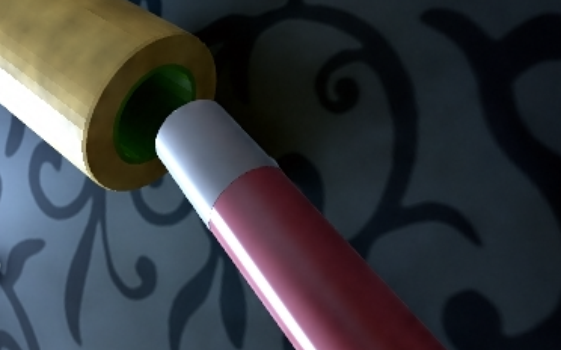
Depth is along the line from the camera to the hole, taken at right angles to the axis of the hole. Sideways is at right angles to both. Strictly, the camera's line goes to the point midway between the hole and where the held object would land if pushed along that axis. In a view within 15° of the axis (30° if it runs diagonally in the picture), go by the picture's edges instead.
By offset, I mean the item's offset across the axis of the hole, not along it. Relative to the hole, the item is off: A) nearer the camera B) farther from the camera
A
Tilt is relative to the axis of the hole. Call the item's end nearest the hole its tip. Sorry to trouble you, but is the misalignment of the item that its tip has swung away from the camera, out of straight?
Yes
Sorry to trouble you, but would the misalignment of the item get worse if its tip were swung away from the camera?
Yes
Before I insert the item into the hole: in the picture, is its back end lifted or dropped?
Dropped
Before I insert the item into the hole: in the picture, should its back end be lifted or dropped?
Lifted
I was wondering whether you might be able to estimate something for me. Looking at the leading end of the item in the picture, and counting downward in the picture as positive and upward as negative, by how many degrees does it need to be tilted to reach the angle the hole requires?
+13°
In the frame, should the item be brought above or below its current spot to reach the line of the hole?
Below
